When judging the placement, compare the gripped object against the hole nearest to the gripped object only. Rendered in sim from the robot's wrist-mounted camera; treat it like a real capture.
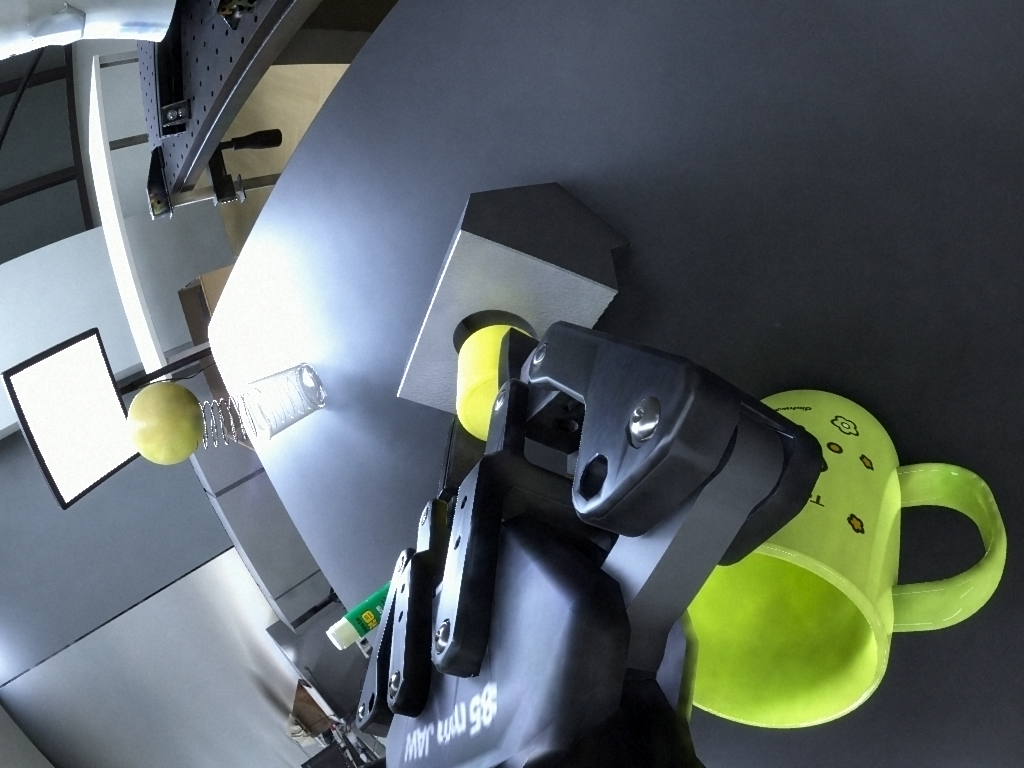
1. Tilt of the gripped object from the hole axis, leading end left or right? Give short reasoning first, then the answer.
Leading end at (500, 361)
10 mm back along its center line: (501, 376)
If it were straight, that would be at (498, 381)
The difference has a component of 2.5 px right
At about 2.84 px/mm, that's 2.5 / 2.84 = 0.9 mm
Its tail end leans asin(0.9 / 10) = 5° that way, so its leading end points left
Answer: left
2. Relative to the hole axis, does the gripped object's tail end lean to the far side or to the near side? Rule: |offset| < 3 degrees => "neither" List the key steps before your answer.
Leading end at (500, 361)
10 mm back along its center line: (501, 376)
If it were straight, that would be at (498, 381)
The difference has a component of 4.4 px to the near side
At about 1.92 px/mm, that's 4.4 / 1.92 = 2.3 mm
Its tail end leans asin(2.3 / 10) = 13° that way, so its leading end points to the far side
Answer: near side
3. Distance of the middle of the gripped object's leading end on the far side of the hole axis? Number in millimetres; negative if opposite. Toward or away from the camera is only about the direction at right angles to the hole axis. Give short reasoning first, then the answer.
Leading end at (500, 361), hole at (495, 343)
Gap along the axis ≈ 8.0 mm
Pushed straight in, it lands at (501, 346)
Its miss has a component of 3.0 px to the far side
Scale that way ≈ 1.92 px/mm
Offset = 3.0 / 1.92 = 1.6 mm
Answer: 1.6
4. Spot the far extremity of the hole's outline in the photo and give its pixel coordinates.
(492, 372)
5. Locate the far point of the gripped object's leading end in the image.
(497, 395)
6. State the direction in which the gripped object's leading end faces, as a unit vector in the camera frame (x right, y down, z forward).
[-0.06, -0.57, 0.82]
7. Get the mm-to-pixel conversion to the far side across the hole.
1.9
